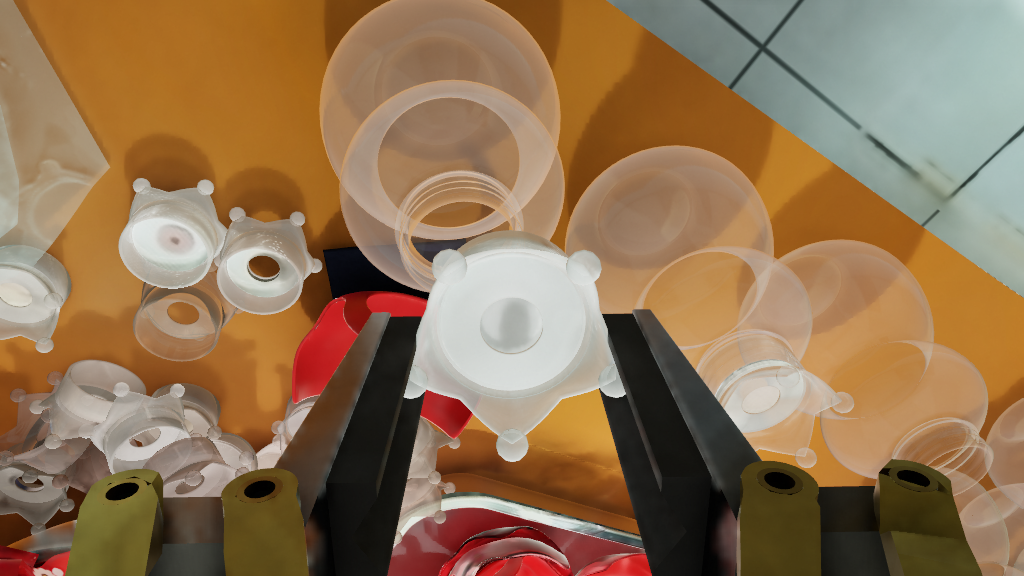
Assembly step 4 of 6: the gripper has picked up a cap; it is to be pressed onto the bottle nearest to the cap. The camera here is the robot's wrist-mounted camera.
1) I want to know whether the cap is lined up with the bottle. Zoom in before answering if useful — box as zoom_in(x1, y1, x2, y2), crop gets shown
zoom_in(300, 110, 680, 490)
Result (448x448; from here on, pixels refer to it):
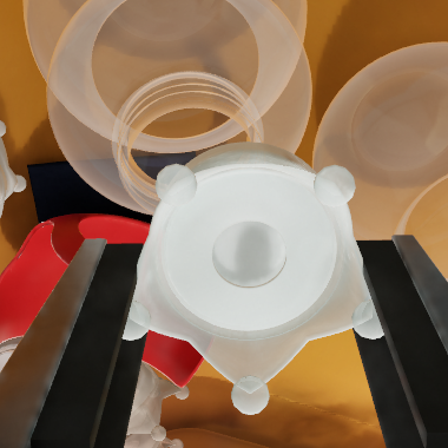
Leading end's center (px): (246, 227)
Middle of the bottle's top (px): (193, 166)
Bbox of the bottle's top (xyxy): [120, 101, 265, 224]
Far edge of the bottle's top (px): (206, 224)
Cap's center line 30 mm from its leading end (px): (253, 287)
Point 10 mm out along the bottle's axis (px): (197, 187)
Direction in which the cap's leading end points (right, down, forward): [-0.05, -0.35, 0.94]
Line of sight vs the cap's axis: 22°
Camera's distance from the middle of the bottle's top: 21.2 cm
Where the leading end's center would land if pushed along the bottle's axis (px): (226, 145)
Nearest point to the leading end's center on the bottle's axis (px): (207, 250)
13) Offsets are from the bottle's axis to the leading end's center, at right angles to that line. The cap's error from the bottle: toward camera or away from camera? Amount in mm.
Toward camera, 4 mm.
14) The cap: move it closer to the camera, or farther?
Farther
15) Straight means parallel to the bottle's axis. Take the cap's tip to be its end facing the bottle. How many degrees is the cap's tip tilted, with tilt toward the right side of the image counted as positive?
3°
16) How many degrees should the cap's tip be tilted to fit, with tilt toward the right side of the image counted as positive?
-3°
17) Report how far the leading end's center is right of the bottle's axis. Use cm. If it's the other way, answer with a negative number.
0.9
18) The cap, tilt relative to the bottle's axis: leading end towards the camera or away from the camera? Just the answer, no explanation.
Away
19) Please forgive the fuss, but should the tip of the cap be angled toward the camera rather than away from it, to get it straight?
Yes
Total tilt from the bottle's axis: 15°
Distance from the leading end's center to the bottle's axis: 1.0 cm
